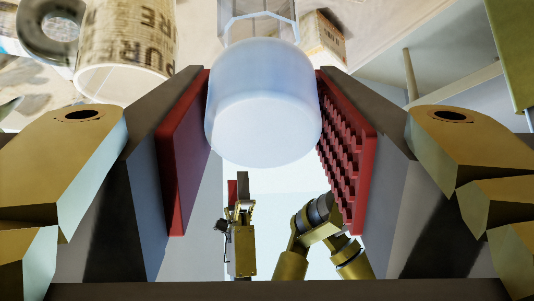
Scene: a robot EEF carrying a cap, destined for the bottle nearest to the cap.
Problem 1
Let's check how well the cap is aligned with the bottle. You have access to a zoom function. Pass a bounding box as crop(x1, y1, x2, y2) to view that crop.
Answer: crop(100, 0, 360, 260)
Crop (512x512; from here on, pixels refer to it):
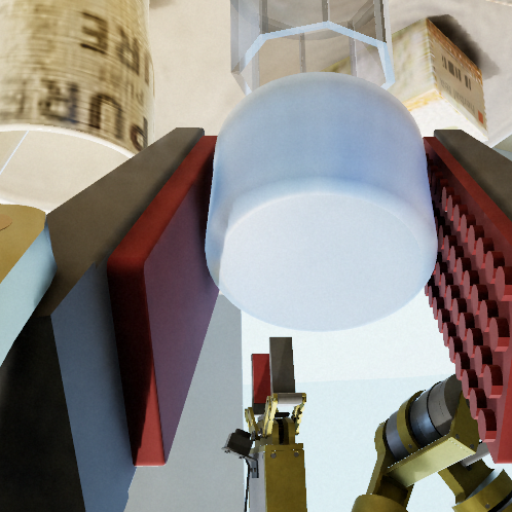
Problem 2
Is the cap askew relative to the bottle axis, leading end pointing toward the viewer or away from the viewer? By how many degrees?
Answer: Away, 23 deg
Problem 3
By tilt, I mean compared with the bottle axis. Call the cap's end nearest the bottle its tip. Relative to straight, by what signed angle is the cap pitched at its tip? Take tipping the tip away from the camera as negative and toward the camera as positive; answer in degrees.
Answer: -23°
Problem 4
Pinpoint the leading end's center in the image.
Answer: (319, 160)
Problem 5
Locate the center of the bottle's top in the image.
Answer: (314, 77)
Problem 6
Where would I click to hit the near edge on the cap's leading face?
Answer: (316, 67)
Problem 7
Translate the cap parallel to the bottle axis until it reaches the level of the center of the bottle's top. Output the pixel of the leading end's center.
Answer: (315, 76)
